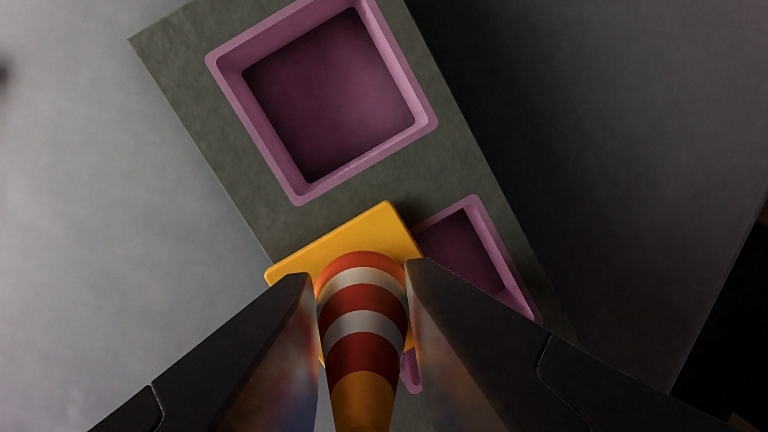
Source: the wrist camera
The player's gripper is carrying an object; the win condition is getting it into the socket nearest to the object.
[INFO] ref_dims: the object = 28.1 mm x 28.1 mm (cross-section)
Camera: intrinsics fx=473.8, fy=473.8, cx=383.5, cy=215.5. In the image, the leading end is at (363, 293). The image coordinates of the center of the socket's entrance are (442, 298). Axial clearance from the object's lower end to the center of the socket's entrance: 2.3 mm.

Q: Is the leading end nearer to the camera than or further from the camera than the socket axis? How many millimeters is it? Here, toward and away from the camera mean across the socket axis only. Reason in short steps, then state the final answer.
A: Leading end at (363, 293), socket at (442, 298)
Gap along the axis ≈ 2.3 mm
Pushed straight in, it lands at (363, 289)
Its miss has a component of 29.2 px nearer to the camera
Scale that way ≈ 4.65 px/mm
Offset = 29.2 / 4.65 = 6.3 mm
Answer: nearer, 6.3 mm
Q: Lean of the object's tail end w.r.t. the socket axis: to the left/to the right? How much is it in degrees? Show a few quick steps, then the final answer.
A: Leading end at (363, 293)
30 mm back along its center line: (362, 372)
If it were straight, that would be at (366, 371)
The difference has a component of 3.8 px to the left
At about 7.4 px/mm, that's 3.8 / 7.4 = 0.5 mm
Its tail end leans asin(0.5 / 30) = 1° that way, so its leading end points to the right
Answer: left, 1°
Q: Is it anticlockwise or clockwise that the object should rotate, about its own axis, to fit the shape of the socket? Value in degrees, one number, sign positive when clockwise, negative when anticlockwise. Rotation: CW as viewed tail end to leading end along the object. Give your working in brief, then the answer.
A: Across its leading end, its midline runs from (302, 328) to (425, 258)
Matched to the socket, that would run from (302, 327) to (425, 259)
So it's rolled about 1° anticlockwise
Answer: 1
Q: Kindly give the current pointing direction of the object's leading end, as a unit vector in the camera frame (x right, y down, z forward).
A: [-0.04, -0.19, 0.98]
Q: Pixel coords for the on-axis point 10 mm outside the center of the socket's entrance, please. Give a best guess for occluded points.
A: (452, 317)
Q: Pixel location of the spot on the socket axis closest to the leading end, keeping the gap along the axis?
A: (444, 302)
